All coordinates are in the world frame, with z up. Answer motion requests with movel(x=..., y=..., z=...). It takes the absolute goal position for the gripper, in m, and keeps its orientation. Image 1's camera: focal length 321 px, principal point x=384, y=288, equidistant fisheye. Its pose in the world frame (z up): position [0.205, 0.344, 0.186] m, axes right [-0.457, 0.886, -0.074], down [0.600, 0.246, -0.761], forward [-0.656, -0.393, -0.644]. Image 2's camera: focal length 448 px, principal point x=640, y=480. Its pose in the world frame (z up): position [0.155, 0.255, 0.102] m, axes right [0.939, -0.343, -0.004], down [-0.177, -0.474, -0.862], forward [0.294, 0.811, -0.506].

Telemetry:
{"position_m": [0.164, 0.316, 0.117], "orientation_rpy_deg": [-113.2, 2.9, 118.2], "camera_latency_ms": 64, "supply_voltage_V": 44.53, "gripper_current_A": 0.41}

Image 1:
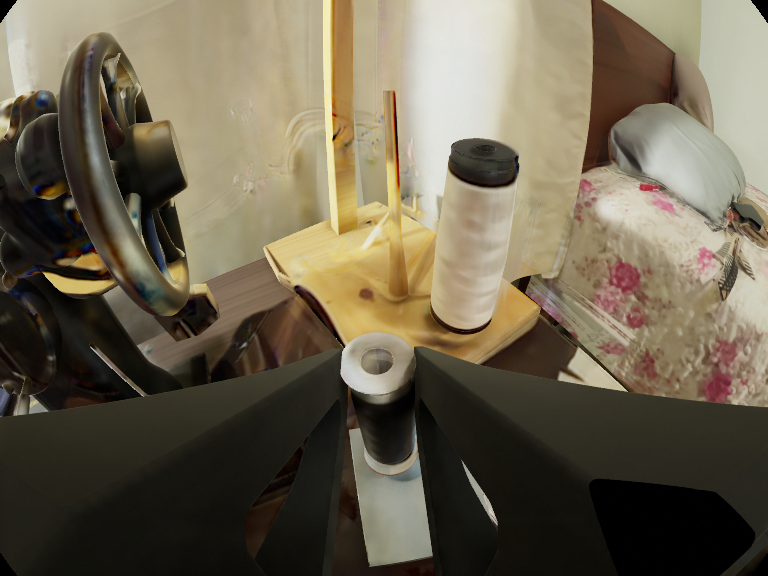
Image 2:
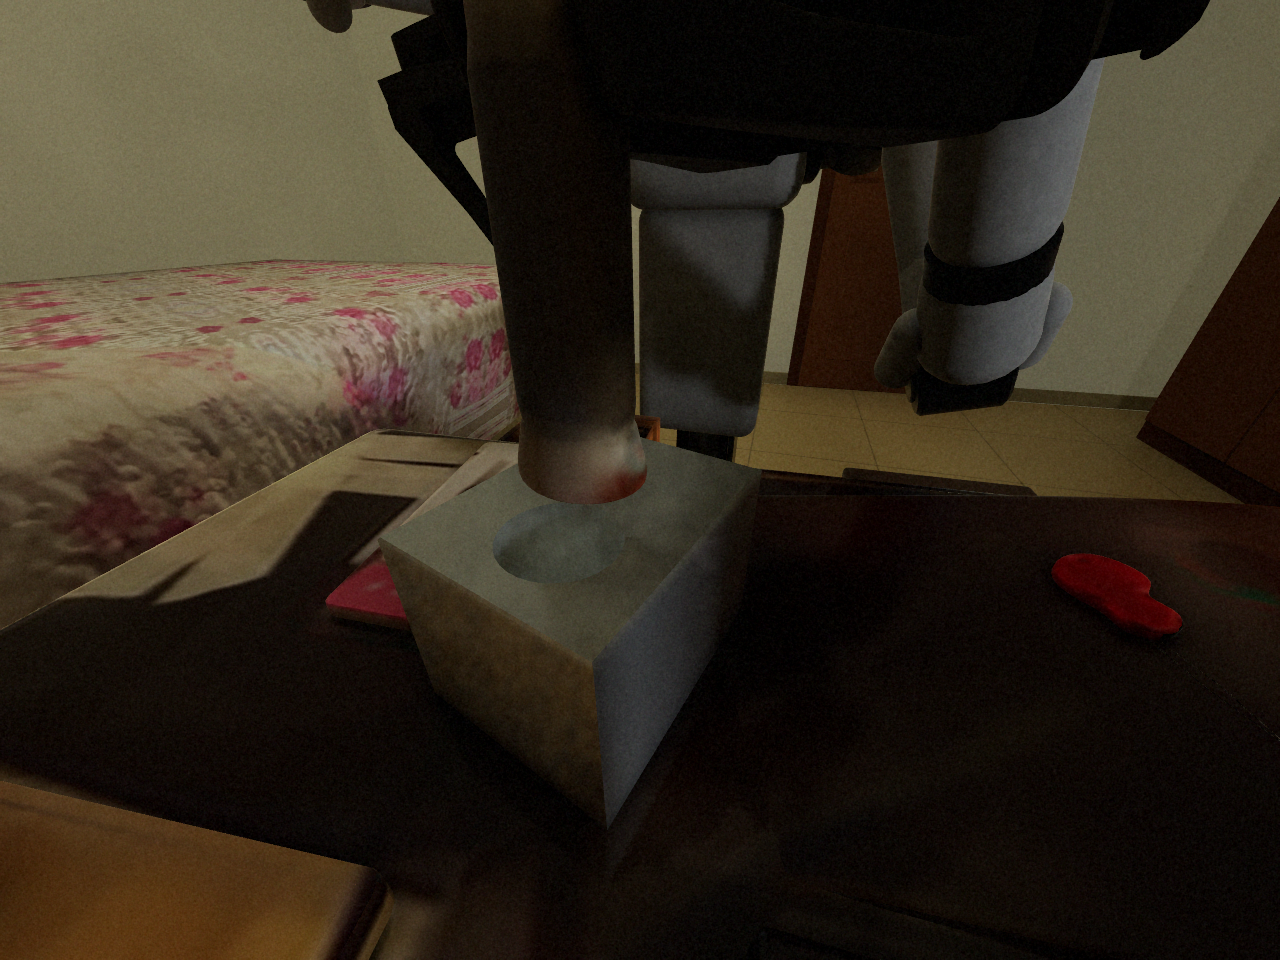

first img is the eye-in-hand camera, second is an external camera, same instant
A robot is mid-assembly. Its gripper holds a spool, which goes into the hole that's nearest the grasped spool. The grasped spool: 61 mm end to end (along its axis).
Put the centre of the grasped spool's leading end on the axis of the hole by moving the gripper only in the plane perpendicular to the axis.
movel(x=0.159, y=0.319, z=0.117)
